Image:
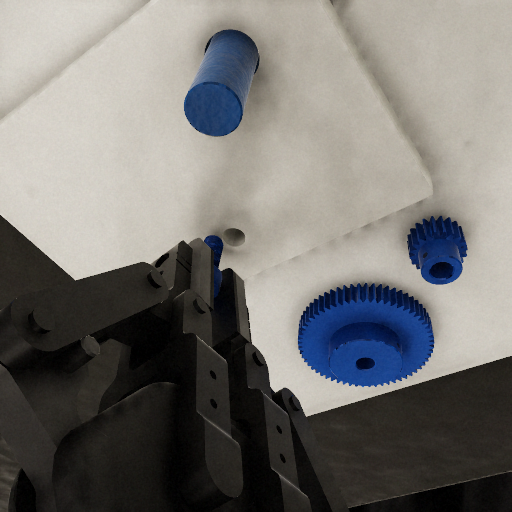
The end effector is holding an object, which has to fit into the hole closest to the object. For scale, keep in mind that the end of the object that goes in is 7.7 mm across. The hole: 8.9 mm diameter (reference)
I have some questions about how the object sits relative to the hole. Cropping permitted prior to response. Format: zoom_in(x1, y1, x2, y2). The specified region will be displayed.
zoom_in(160, 180, 270, 290)
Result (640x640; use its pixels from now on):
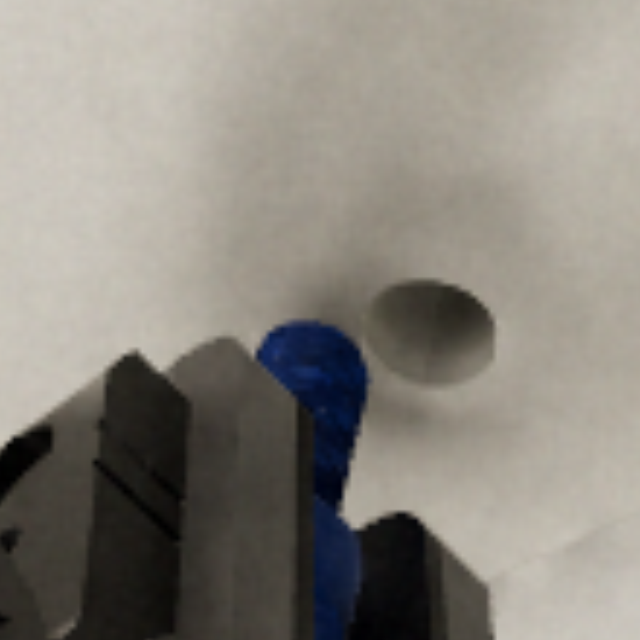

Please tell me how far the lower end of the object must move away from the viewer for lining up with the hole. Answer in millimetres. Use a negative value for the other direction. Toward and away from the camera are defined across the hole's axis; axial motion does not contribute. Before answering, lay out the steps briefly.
Leading end at (313, 366), hole at (430, 336)
Gap along the axis ≈ 3.4 mm
Pushed straight in, it lands at (321, 334)
Its miss has a component of 23.0 px away from the viewer
Scale that way ≈ 11.35 px/mm
Offset = 23.0 / 11.35 = 2.0 mm
Answer: -2.0
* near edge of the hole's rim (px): (442, 285)
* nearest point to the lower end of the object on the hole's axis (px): (422, 369)
